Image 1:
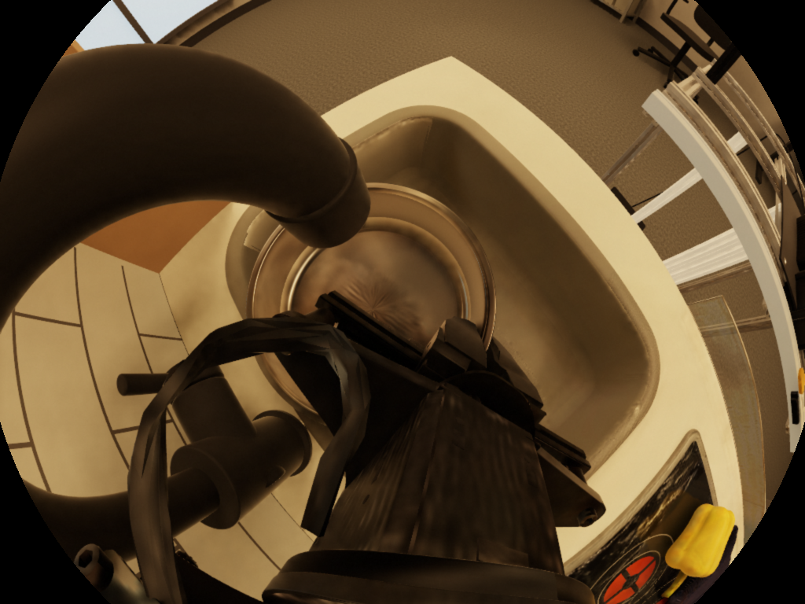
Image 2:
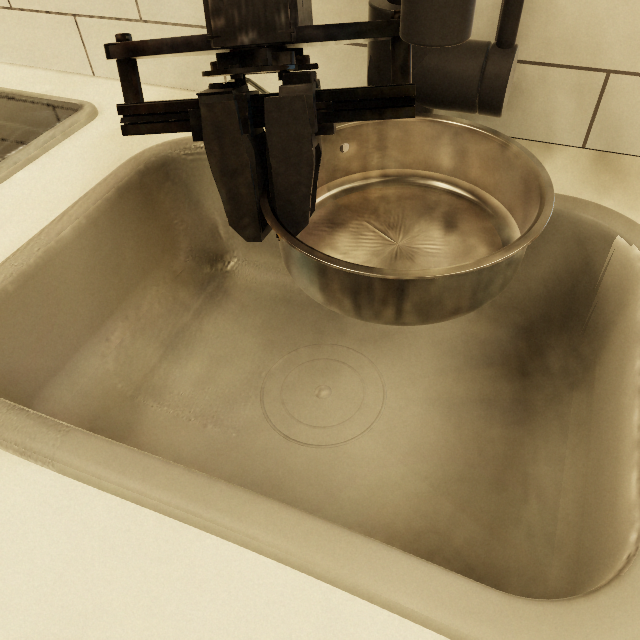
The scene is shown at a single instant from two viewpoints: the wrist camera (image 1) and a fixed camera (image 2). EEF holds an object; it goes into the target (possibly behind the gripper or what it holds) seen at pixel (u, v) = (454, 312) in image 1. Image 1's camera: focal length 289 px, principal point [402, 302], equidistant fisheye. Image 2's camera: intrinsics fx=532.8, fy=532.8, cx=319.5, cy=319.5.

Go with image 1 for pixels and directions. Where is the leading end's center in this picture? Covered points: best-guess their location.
[373, 309]

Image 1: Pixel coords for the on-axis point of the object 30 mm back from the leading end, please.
[362, 297]

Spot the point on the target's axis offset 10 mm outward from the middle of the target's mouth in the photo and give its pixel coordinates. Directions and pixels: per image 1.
[457, 308]

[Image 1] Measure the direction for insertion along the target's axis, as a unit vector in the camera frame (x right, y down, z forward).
[0.04, 0.17, 0.98]

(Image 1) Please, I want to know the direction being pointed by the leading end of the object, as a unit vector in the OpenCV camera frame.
[0.03, 0.17, 0.98]

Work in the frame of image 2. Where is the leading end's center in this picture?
[397, 245]

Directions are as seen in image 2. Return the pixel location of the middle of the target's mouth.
[311, 283]

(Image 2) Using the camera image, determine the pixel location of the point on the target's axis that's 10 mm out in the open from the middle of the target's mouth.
[309, 262]

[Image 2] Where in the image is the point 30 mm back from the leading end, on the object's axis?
[402, 177]

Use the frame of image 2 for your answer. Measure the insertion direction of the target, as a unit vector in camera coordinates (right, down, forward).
[0.04, 0.68, 0.73]

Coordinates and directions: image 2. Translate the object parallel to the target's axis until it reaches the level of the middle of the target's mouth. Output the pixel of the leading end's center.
[397, 248]

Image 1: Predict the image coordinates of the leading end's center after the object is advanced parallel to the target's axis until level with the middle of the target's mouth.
[373, 310]

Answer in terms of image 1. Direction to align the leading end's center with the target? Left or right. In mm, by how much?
Right, 38 mm

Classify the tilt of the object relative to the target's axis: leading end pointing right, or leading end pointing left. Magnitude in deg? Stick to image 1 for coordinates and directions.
Left, 1°

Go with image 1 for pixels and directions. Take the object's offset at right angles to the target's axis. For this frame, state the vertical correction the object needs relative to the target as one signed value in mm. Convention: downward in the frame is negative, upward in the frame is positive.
-1 mm

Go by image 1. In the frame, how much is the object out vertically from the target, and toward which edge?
1 mm, toward the top edge
